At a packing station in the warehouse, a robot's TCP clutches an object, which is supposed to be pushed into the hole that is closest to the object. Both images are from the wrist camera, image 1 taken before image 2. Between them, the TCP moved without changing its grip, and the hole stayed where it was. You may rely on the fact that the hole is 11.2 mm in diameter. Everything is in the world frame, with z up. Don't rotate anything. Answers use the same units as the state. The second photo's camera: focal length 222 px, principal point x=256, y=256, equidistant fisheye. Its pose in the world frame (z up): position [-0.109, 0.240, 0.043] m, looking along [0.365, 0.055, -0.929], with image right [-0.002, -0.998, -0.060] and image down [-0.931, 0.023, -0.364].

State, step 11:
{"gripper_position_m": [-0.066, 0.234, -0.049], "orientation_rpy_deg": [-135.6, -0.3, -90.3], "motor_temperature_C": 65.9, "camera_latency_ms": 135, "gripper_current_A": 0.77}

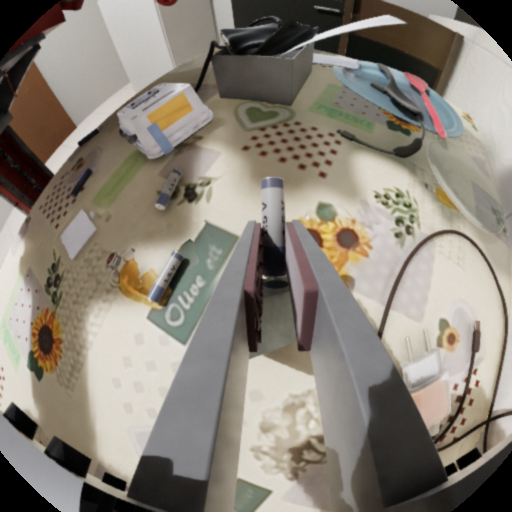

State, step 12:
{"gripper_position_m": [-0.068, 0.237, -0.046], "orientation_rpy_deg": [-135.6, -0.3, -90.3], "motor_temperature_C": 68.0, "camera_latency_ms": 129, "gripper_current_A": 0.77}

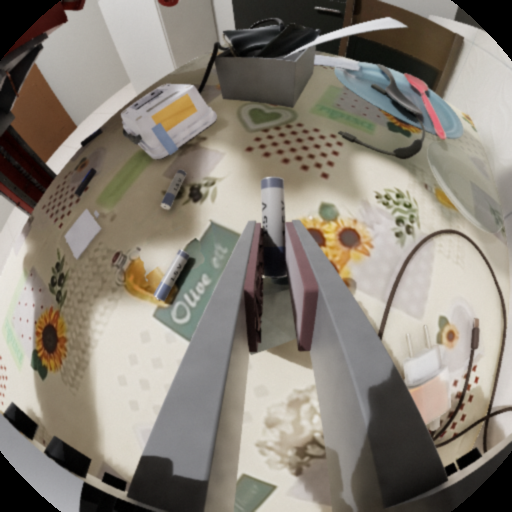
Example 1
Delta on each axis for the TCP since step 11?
[-0.002, 0.003, 0.003]
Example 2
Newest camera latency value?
129 ms
